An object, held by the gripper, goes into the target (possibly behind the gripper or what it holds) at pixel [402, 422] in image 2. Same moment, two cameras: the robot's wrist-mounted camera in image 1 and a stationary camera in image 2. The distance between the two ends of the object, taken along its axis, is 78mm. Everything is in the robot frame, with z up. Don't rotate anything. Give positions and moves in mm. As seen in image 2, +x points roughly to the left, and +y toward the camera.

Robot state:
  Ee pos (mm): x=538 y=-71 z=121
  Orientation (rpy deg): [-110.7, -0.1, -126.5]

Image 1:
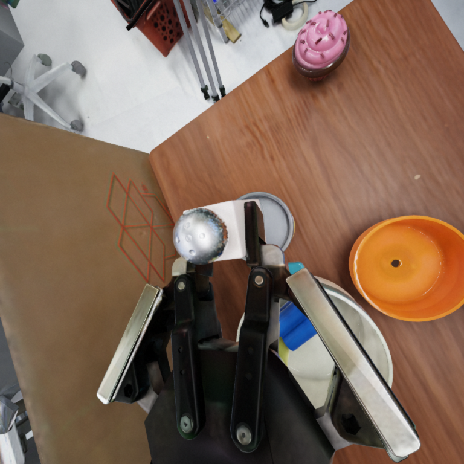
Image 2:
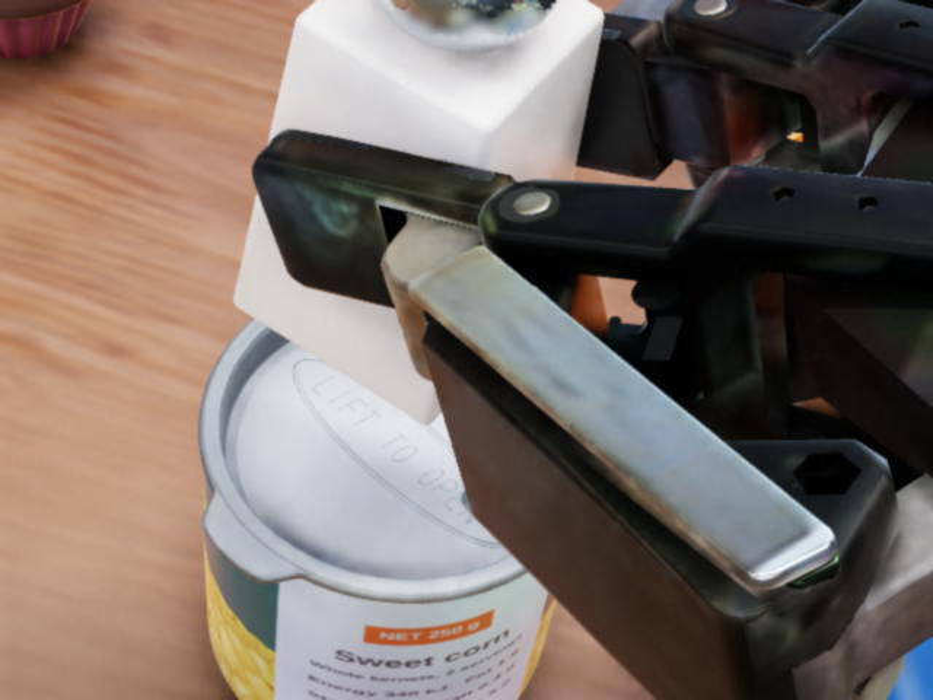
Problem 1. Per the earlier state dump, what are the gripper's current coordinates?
x=538 y=-71 z=121

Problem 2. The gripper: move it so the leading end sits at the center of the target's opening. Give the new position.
x=534 y=-73 z=87
